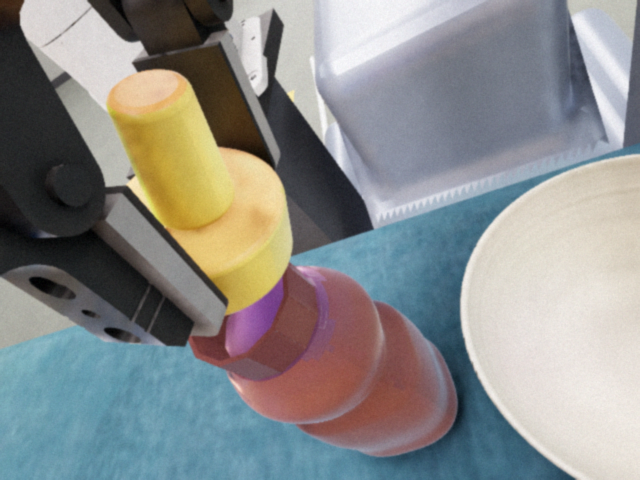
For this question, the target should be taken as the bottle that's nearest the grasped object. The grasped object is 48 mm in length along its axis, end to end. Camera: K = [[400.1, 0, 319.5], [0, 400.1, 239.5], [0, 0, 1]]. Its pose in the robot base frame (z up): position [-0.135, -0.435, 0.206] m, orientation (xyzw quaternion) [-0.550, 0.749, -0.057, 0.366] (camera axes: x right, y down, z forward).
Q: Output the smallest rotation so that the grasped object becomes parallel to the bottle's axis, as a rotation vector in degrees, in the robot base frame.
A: [-27, 1, 0]
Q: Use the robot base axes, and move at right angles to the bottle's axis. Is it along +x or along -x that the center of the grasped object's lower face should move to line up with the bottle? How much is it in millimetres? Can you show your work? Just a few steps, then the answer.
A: Move down in the image ≈ 8.4 mm, along [-0.70, 0.72, 0.00]
Move farther from the camera ≈ -5.3 mm, along [0.72, 0.70, 0.00]
x: 8.4 × -0.7 + -5.3 × 0.72 = -9.7 mm
Answer: 9.7 mm -x
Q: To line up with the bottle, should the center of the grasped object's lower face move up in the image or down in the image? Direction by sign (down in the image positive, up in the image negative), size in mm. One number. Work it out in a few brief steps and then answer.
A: Leading end at (216,251), bottle at (234,300)
Gap along the axis ≈ 10.2 mm
Pushed straight on, it lands at (240,268)
Its miss has a component of 30.8 px up in the image
Scale that way ≈ 3.67 px/mm
Offset = 30.8 / 3.67 = 8.4 mm
Answer: 8.4
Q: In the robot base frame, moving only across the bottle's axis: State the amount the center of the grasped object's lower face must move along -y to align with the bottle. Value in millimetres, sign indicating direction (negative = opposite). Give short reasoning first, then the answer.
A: Move down in the image ≈ 8.4 mm, along [-0.70, 0.72, 0.00]
Move farther from the camera ≈ -5.3 mm, along [0.72, 0.70, 0.00]
y: 8.4 × 0.72 + -5.3 × 0.7 = 2.3 mm
Answer: -2.3
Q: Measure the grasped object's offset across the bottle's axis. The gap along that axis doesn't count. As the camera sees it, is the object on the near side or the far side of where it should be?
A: the far side
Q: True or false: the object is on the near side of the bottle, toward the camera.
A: False
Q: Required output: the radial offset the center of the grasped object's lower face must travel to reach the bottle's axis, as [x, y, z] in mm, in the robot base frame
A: [-9.7, 2.3, 0.0]
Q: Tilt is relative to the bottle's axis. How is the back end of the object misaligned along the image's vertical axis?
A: Tilted up
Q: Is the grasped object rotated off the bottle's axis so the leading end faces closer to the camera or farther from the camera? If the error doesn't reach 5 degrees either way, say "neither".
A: farther
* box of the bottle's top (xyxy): [185, 244, 288, 365]
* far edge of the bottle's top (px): (201,277)
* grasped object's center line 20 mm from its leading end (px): (194,200)
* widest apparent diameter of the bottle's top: 132 px
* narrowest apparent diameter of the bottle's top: 87 px
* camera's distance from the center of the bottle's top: 11.2 cm
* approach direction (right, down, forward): [0.48, 0.49, 0.73]
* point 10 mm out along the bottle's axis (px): (208,285)
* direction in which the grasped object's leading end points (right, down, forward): [0.05, 0.60, 0.80]
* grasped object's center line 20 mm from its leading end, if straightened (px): (158,210)
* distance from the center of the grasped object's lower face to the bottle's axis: 10.0 mm
